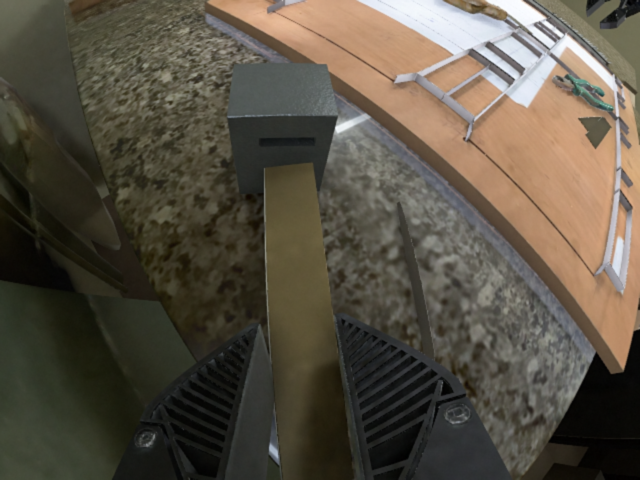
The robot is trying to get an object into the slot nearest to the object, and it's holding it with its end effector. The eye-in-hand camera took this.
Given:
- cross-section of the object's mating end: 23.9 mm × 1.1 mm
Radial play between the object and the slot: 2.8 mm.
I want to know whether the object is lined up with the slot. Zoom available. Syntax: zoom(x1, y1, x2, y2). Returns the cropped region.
zoom(120, 110, 410, 400)
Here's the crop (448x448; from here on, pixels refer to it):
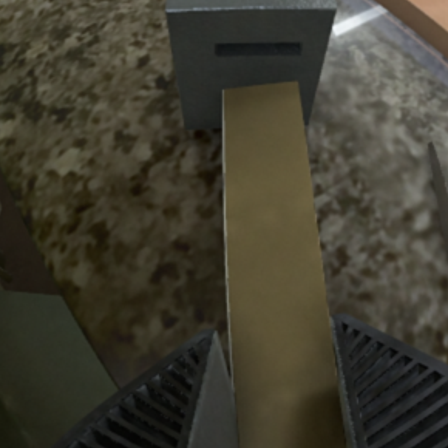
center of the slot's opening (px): (258, 49)
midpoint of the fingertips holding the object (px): (282, 374)
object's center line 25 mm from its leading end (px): (264, 148)
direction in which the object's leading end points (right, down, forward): [-0.11, -0.86, 0.50]
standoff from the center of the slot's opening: 0.015 m
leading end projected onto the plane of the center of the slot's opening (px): (257, 50)
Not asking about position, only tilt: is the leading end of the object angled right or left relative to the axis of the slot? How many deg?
0°
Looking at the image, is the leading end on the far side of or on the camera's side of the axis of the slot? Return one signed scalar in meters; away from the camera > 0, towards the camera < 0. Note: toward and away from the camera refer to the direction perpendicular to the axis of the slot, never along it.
0.000
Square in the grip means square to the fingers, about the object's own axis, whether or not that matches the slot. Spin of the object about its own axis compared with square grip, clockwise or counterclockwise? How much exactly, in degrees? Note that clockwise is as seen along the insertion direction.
2° clockwise
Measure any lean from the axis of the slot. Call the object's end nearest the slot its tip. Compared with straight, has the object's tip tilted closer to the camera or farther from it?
Farther from the camera.
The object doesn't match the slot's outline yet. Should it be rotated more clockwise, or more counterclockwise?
It should be rotated more clockwise.
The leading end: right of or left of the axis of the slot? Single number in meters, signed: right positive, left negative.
0.000
